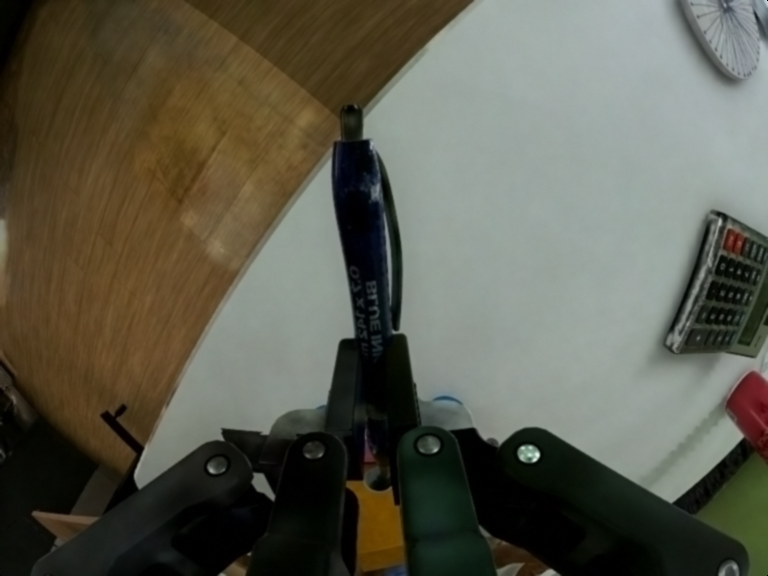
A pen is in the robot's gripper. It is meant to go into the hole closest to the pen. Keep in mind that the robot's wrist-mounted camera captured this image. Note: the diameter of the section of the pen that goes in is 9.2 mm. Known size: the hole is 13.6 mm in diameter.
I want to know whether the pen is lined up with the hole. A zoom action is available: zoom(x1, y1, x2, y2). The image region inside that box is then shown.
zoom(320, 420, 420, 520)
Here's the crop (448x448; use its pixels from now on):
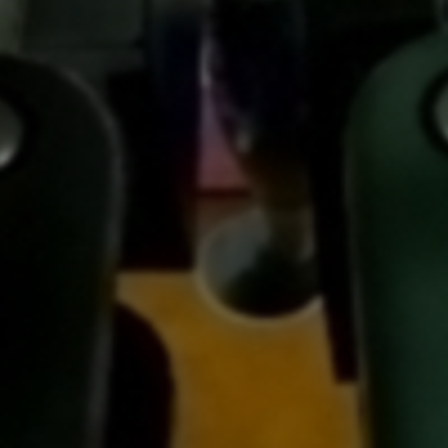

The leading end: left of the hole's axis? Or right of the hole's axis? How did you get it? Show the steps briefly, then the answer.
Leading end at x=297, y=252, hole at x=267, y=264
Gap along the axis ≈ 4.6 mm
Pushed straight in, it lands at x=299, y=274
Its miss has a component of 30.9 px right
Scale that way ≈ 9.62 px/mm
Offset = 30.9 / 9.62 = 3.2 mm
So: right

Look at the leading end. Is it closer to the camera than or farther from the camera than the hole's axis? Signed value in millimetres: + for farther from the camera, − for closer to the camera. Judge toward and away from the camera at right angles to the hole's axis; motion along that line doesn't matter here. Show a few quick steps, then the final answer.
Leading end at x=297, y=252, hole at x=267, y=264
Gap along the axis ≈ 4.6 mm
Pushed straight in, it lands at x=299, y=274
Its miss has a component of 12.7 px closer to the camera
Scale that way ≈ 7.74 px/mm
Offset = 12.7 / 7.74 = 1.6 mm
So: -1.6
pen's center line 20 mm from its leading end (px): x=287, y=154
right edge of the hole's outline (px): x=332, y=257
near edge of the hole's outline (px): x=273, y=318
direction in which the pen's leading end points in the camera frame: [0.05, 0.87, 0.49]
